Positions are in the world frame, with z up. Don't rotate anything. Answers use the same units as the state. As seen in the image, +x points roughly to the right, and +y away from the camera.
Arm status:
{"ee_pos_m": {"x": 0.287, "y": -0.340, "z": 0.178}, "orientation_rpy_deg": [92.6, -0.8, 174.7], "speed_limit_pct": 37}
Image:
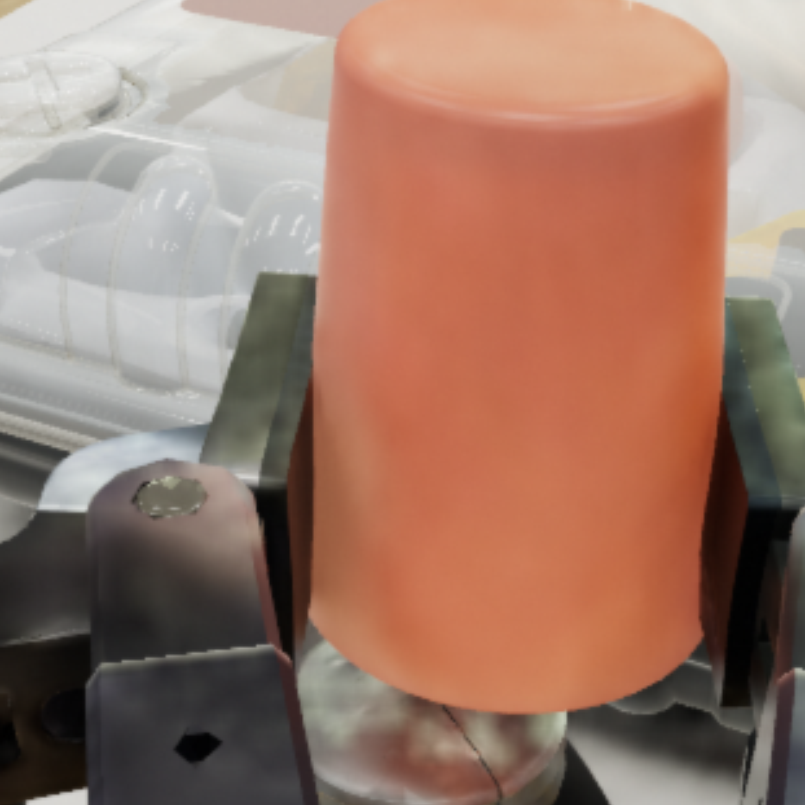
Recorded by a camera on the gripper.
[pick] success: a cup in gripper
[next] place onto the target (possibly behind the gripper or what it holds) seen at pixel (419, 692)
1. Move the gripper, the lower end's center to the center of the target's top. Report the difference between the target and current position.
{"x": -0.008, "y": 0.001, "z": -0.016}
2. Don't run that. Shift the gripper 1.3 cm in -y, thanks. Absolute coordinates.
{"x": 0.287, "y": -0.353, "z": 0.178}
